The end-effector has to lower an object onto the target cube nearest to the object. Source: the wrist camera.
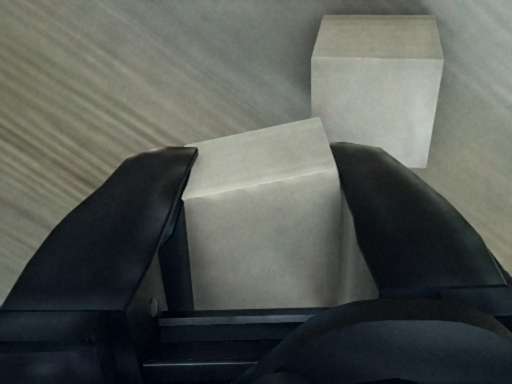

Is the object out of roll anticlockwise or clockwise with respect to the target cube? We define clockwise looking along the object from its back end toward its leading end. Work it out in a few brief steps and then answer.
Across its leading end, its midline runs from (201, 205) to (331, 179)
Matched to the target cube, that would run from (199, 194) to (331, 190)
So it's rolled about 11° anticlockwise
So: anticlockwise
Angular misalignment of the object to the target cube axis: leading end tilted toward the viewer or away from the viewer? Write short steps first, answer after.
If it were straight, the object would be seen about 39° from end-on
It's seen about 24° from end-on
Its back end leans 39 - 24 = 15° toward the viewer, so its leading end points away from the viewer
So: away
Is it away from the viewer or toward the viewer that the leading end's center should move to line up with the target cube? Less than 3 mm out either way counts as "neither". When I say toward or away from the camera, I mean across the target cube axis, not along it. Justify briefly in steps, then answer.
Leading end at (265, 192), target cube at (371, 116)
Gap along the axis ≈ 23.5 mm
Pushed straight on, it lands at (282, 135)
Its miss has a component of 33.7 px away from the viewer
Scale that way ≈ 3.58 px/mm
Offset = 33.7 / 3.58 = 9.4 mm
So: toward
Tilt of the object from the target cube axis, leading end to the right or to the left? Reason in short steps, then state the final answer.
Leading end at (265, 192)
20 mm back along its center line: (265, 238)
If it were straight, that would be at (245, 257)
The difference has a component of 17.2 px to the right
At about 5.45 px/mm, that's 17.2 / 5.45 = 3.2 mm
Its back end leans asin(3.2 / 20) = 9° that way, so its leading end points to the left
So: left
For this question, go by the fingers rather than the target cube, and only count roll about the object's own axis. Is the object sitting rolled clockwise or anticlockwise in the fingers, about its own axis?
anticlockwise
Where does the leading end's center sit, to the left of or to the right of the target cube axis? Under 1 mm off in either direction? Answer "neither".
left
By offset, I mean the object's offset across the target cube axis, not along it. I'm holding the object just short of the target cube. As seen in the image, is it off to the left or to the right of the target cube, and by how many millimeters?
To the left, 20.2 mm
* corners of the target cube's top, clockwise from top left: (310, 56), (445, 59), (426, 169), (310, 162)
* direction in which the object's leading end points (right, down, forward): [0.02, -0.41, 0.91]
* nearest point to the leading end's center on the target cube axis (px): (368, 173)
